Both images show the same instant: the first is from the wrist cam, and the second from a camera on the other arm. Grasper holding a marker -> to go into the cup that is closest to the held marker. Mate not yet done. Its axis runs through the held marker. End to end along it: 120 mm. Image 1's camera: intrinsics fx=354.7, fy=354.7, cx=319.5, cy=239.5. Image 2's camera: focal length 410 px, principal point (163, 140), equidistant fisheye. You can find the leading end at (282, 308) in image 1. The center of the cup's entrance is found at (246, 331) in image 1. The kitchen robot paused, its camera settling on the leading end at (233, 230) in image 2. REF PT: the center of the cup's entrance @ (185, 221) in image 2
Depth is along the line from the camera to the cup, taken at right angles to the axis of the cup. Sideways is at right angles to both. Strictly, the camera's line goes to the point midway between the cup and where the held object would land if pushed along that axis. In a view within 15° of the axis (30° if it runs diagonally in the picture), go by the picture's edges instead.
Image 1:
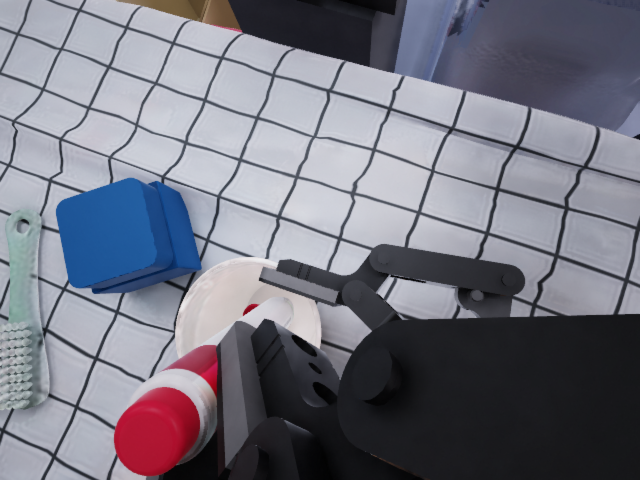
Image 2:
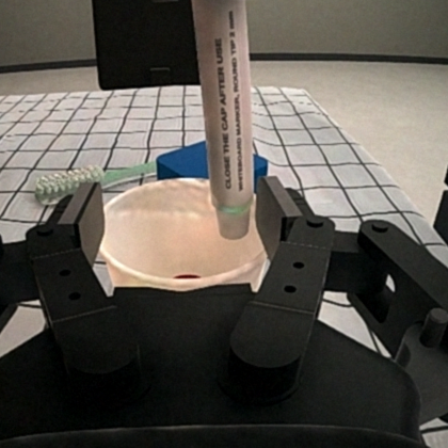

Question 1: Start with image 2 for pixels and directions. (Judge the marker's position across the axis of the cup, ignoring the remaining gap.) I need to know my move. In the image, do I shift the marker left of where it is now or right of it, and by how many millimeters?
Left of it, 18.7 mm
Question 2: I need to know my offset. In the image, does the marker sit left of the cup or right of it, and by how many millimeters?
Right of it, 18.7 mm
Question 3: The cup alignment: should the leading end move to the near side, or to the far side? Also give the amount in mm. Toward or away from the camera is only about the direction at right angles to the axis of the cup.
13.0 mm to the far side
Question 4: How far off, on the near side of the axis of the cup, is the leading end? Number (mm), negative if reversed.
13.0
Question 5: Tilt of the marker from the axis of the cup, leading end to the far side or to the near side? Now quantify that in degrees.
4° to the far side
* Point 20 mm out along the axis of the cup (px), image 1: (232, 337)
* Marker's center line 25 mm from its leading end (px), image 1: (272, 318)
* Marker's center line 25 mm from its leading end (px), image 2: (231, 173)
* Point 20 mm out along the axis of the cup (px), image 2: (184, 177)
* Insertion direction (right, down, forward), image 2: [0.04, 0.92, 0.39]
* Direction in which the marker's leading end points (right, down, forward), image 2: [0.13, 0.89, 0.44]
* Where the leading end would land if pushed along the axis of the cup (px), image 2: (233, 240)
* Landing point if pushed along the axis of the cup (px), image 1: (284, 307)
